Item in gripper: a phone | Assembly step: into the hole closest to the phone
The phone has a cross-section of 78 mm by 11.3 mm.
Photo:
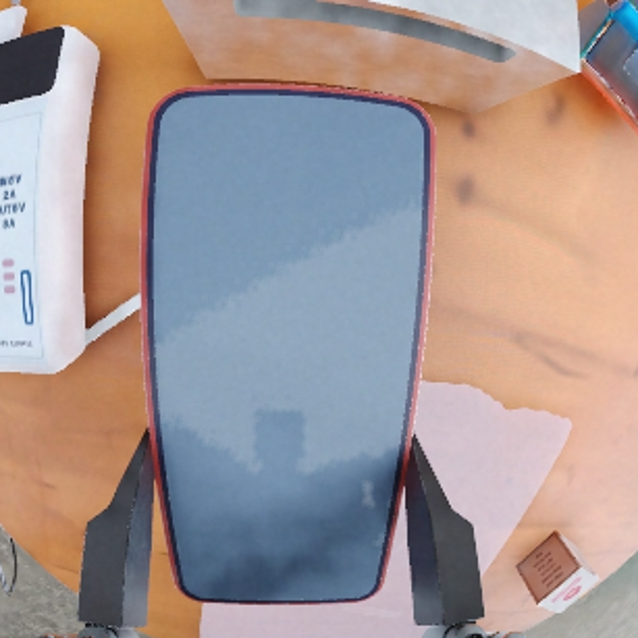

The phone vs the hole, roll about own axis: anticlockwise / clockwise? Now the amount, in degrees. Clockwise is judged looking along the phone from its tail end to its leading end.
0 degrees
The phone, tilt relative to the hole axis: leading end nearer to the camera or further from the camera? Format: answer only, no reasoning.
further
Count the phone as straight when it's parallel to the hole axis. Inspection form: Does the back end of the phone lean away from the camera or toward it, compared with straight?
The back end leans 6° toward the camera.
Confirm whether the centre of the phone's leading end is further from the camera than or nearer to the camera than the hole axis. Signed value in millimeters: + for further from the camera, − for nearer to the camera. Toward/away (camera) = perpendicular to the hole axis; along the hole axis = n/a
+4.3
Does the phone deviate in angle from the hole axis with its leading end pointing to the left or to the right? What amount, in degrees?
left, 3 degrees
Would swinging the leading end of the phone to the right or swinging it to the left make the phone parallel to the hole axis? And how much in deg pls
right, 3 degrees
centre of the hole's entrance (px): (381, 21)
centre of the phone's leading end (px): (294, 90)
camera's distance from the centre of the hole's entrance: 12.5 cm
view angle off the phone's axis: 64 degrees
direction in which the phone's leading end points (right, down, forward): [0.04, -0.95, -0.32]
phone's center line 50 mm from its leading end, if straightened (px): (279, 261)
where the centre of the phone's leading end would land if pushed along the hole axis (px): (302, 20)
